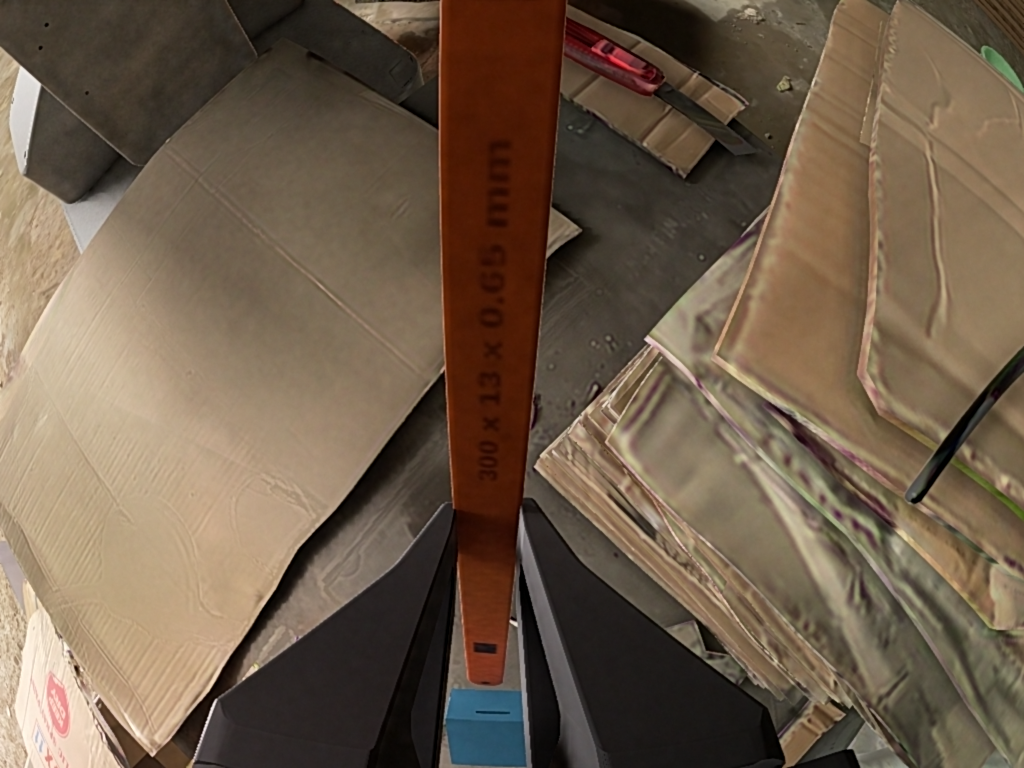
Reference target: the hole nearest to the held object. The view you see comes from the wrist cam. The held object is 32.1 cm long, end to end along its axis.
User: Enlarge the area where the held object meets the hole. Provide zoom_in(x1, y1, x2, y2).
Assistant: zoom_in(410, 570, 570, 730)
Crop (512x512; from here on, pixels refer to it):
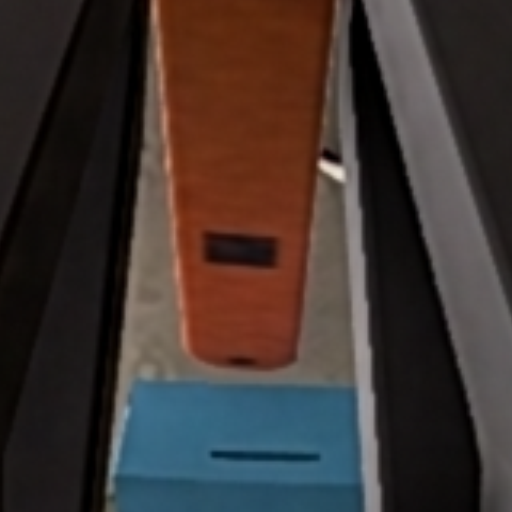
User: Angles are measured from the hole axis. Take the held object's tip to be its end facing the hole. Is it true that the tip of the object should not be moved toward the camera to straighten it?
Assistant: No
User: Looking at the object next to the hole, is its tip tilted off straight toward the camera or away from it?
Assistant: Its tip is tilted off away from the camera.
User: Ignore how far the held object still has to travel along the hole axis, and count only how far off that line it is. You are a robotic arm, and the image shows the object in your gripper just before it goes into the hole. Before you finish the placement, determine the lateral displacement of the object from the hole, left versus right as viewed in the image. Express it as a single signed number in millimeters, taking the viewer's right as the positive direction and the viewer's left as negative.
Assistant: -2.5 mm
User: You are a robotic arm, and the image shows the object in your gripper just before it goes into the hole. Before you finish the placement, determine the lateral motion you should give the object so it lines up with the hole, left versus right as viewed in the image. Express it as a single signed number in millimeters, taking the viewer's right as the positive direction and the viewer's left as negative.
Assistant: +2.5 mm
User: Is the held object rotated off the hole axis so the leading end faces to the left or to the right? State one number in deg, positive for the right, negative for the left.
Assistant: -1
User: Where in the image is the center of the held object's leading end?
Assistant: (241, 368)
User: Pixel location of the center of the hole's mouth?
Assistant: (265, 456)
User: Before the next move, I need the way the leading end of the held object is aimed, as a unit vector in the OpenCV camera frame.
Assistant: [-0.05, 0.77, 0.64]
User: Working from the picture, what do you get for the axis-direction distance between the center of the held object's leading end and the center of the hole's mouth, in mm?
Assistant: 18.3
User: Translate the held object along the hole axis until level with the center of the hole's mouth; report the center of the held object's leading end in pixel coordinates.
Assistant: (247, 458)
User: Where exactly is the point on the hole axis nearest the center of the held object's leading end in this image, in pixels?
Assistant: (260, 366)
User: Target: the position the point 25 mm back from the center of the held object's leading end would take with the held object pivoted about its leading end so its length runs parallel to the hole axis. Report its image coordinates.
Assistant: (232, 228)
